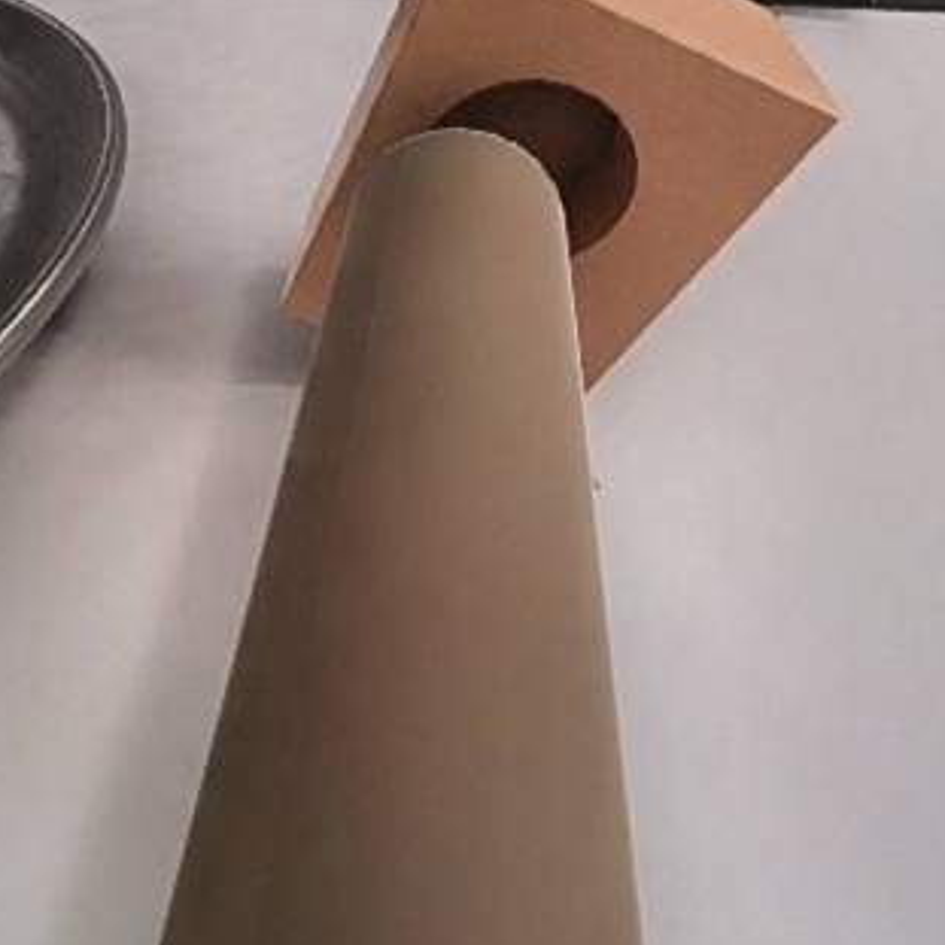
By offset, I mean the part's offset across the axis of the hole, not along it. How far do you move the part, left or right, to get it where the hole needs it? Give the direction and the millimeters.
8.6 mm right
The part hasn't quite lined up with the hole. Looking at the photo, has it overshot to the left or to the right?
It has overshot to the left.
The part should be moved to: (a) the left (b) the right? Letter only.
b
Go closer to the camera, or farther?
Farther.
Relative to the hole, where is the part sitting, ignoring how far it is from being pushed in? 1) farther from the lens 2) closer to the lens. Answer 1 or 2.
2
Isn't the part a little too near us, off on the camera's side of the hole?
Yes
